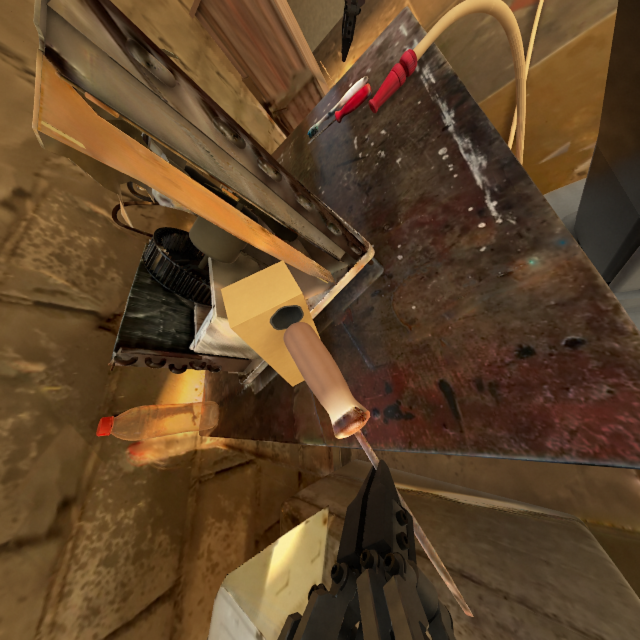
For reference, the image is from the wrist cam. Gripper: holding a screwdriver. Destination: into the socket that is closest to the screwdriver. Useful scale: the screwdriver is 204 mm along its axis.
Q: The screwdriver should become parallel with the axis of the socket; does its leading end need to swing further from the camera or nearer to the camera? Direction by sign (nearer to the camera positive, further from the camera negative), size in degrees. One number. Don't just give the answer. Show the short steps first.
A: Leading end at [294, 328]
50 mm back along its center line: [320, 370]
If it were straight, that would be at [314, 371]
The difference has a component of 2.3 px further from the camera
At about 0.46 px/mm, that's 2.3 / 0.46 = 5.0 mm
Its rear end leans asin(5.0 / 50) = 6° that way, so its leading end points nearer to the camera
Final answer: -6
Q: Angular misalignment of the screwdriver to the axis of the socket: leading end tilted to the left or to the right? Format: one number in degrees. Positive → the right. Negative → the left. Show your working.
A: Leading end at [294, 328]
50 mm back along its center line: [320, 370]
If it were straight, that would be at [314, 371]
The difference has a component of 5.3 px to the right
At about 1.17 px/mm, that's 5.3 / 1.17 = 4.5 mm
Its rear end leans asin(4.5 / 50) = 5° that way, so its leading end points to the left
Final answer: -5
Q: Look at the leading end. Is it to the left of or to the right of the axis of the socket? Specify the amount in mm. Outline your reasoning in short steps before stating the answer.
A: Leading end at [294, 328], socket at [287, 318]
Gap along the axis ≈ 16.4 mm
Pushed straight in, it lands at [288, 317]
Its miss has a component of 1.6 px to the right
Scale that way ≈ 0.97 px/mm
Offset = 1.6 / 0.97 = 1.6 mm
Final answer: Right, 1.6 mm
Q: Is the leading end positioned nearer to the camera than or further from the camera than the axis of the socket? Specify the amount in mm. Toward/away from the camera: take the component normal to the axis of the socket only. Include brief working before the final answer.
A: Leading end at [294, 328], socket at [287, 318]
Gap along the axis ≈ 16.4 mm
Pushed straight in, it lands at [288, 317]
Its miss has a component of 0.4 px nearer to the camera
Scale that way ≈ 0.61 px/mm
Offset = 0.4 / 0.61 = 0.7 mm
Final answer: Nearer, 0.7 mm
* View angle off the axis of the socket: 51°
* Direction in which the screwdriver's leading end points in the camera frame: [-0.52, -0.72, 0.47]
